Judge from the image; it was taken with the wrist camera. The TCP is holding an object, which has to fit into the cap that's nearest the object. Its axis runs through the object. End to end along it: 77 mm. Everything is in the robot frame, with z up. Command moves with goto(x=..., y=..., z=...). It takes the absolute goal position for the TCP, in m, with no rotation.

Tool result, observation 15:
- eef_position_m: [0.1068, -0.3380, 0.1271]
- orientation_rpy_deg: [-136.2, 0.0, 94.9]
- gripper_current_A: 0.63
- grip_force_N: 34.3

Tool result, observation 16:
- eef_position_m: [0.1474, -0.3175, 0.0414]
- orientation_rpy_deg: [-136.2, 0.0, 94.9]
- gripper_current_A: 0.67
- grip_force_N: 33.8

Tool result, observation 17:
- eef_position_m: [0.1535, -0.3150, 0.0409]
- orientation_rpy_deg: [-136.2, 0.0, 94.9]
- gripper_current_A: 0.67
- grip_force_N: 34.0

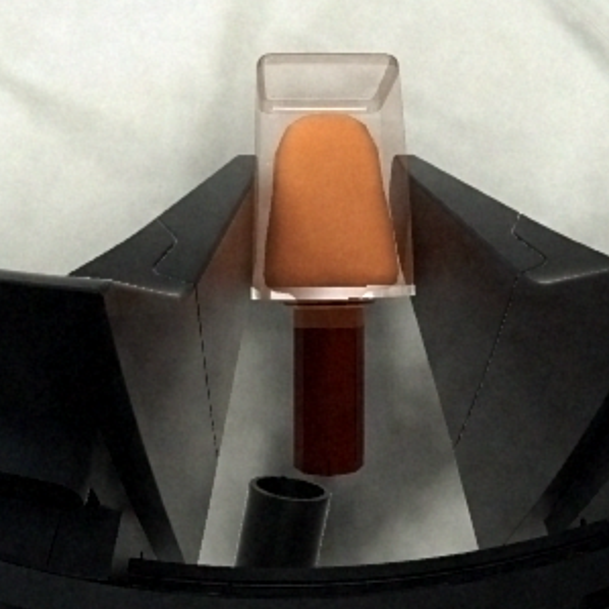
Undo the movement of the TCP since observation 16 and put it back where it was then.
goto(x=0.1474, y=-0.3175, z=0.0414)
